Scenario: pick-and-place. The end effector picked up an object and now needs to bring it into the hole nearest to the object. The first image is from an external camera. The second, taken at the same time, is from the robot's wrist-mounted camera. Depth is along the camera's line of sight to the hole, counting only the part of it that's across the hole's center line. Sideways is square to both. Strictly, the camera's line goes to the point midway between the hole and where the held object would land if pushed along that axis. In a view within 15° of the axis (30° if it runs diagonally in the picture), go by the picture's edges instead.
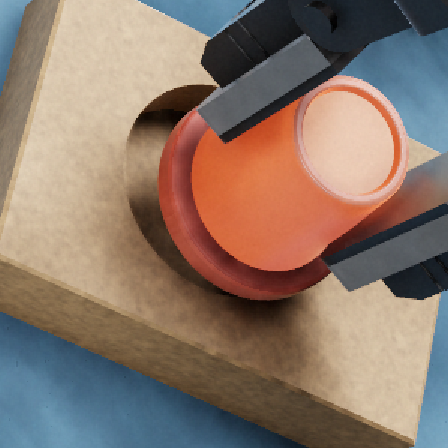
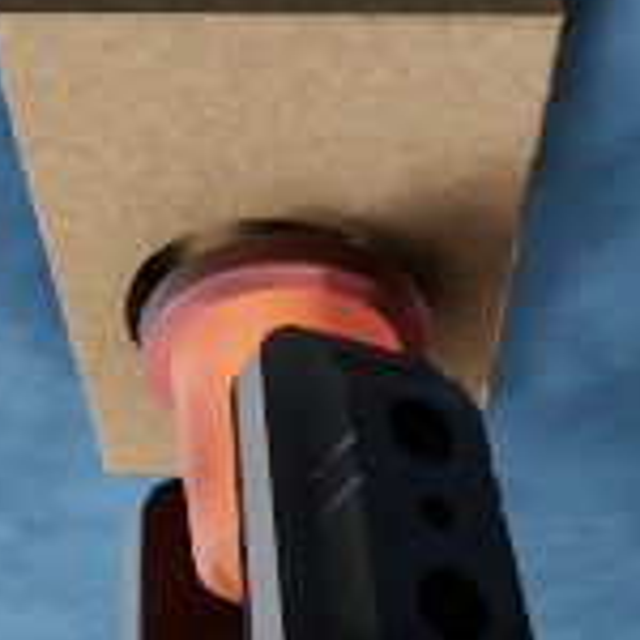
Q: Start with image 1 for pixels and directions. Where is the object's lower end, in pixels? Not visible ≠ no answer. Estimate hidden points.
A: [250, 198]
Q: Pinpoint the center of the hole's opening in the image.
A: [223, 189]
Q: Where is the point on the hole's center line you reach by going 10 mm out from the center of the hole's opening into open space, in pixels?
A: [255, 166]
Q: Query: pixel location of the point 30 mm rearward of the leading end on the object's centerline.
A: [349, 141]
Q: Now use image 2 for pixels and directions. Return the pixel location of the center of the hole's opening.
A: [272, 325]
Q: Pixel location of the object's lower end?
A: [283, 331]
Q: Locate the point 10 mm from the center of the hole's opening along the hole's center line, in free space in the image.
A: [268, 391]
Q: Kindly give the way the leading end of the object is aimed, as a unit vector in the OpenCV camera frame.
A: [-0.04, -0.80, 0.60]
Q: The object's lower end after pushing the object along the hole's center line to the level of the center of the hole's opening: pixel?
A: [284, 307]
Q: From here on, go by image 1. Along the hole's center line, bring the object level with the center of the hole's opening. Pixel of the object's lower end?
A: [238, 206]
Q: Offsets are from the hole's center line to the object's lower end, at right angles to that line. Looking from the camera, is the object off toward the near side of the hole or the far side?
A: Far side
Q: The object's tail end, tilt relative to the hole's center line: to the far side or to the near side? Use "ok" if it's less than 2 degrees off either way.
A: near side
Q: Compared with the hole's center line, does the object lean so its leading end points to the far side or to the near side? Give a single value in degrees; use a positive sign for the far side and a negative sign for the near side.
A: 4.6
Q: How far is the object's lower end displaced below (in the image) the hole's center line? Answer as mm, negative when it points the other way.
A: 3.6
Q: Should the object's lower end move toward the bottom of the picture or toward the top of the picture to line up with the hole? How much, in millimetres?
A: up, 3.6 mm
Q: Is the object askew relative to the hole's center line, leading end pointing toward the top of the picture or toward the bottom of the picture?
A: up
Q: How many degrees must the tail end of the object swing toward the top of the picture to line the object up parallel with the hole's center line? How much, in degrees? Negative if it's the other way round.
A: 2.2
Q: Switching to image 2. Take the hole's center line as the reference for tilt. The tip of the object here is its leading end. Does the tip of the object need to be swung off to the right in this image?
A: Yes.
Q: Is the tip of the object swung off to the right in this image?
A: No.
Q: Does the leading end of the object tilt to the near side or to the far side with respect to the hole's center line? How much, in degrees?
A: near side, 0.7 degrees
